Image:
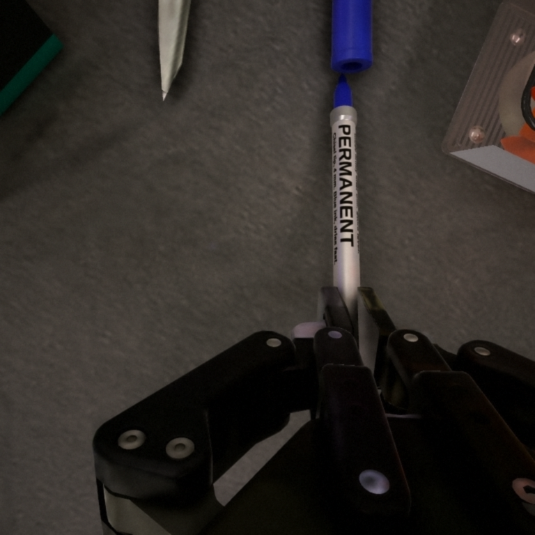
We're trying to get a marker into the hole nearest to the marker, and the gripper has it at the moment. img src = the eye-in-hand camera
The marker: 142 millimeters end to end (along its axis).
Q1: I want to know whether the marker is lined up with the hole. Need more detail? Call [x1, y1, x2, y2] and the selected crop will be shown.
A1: [280, 50, 390, 160]
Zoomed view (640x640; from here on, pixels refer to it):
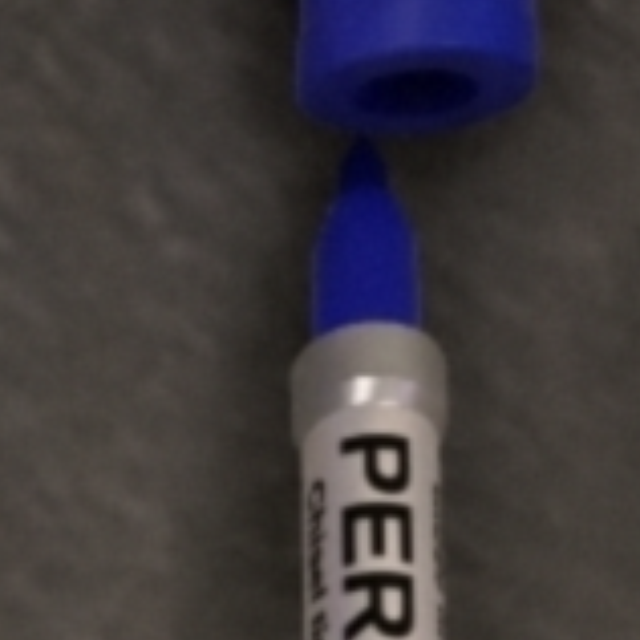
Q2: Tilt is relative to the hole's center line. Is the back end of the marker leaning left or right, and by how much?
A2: Right, 2°
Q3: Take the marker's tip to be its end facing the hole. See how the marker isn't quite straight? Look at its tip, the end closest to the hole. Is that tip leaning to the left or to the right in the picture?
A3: Left
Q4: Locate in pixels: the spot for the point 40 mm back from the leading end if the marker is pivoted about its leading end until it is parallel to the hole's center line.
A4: (357, 637)
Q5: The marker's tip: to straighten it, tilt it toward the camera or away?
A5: Toward, by 24°.
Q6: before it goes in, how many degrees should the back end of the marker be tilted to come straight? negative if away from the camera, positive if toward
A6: -24°
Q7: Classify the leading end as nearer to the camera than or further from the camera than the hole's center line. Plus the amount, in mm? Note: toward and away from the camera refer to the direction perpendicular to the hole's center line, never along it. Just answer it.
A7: Further, 4.0 mm
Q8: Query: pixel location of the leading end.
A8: (362, 142)
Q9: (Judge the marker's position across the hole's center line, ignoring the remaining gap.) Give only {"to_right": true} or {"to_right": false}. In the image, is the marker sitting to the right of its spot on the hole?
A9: {"to_right": false}
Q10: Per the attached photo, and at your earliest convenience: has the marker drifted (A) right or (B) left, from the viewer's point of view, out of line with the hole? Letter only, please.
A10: B
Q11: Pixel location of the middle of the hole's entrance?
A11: (415, 93)
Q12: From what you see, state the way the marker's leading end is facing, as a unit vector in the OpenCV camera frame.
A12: [0.04, -0.95, 0.32]
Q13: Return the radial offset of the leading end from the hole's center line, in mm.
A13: 5.9 mm
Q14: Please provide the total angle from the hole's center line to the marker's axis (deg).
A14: 24 deg
